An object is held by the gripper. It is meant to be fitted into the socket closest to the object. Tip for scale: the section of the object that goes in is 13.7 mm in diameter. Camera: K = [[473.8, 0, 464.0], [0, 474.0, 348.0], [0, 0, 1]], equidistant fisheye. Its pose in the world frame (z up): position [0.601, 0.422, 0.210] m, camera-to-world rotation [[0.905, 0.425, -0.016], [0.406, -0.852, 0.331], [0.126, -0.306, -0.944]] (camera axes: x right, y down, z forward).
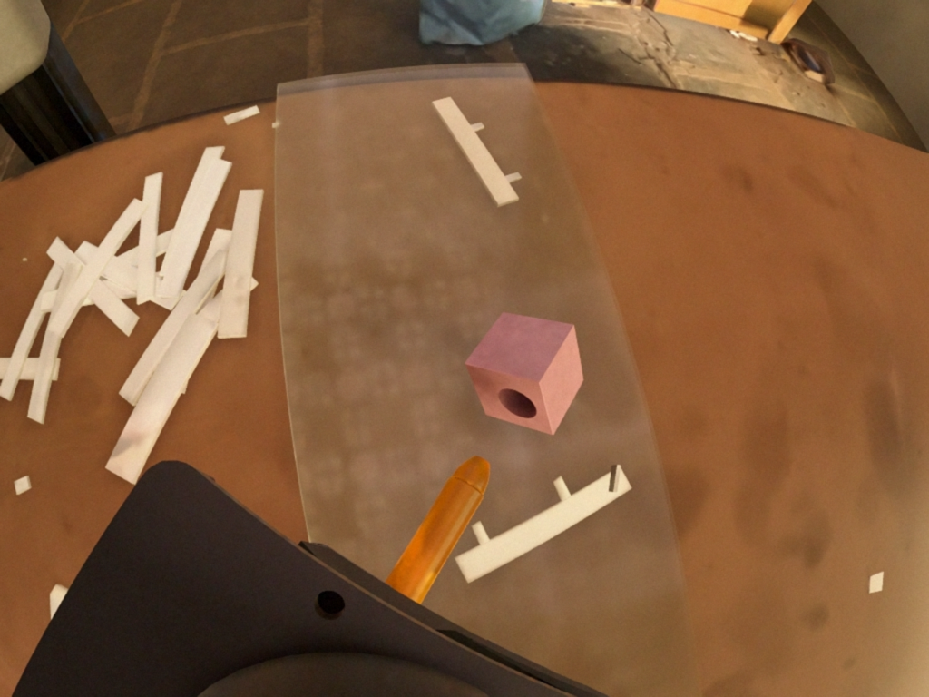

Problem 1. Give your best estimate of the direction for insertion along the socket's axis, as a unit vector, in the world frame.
[0.18, 0.96, -0.22]

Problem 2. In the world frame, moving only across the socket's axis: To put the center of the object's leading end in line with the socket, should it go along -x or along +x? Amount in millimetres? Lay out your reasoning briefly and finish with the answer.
Move right ≈ -0.4 mm, along [0.98, -0.16, 0.09]
Move to the far side ≈ 0.2 mm, along [0.05, -0.23, -0.97]
x: -0.4 × 0.98 + 0.2 × 0.05 = -0.4 mm
Answer: -x, 0.4 mm

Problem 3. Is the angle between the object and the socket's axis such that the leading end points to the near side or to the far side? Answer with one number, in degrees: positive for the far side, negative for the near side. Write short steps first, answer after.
Leading end at [481, 460]
30 mm back along its center line: [438, 533]
If it were straight, that would be at [435, 529]
The difference has a component of 1.6 px to the far side
At about 0.59 px/mm, that's 1.6 / 0.59 = 2.7 mm
Its tail end leans asin(2.7 / 30) = 5° that way, so its leading end points to the near side
Answer: -5

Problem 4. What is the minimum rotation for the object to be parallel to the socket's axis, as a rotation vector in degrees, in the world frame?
[-5, 0, -4]

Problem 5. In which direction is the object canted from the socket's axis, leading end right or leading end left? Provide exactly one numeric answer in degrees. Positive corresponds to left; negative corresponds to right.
3

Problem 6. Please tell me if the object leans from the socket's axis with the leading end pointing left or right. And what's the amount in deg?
Left, 3 degrees
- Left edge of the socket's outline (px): [498, 392]
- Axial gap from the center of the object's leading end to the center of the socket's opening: 27.1 mm
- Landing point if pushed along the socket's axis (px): [518, 404]
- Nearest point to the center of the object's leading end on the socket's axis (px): [480, 460]
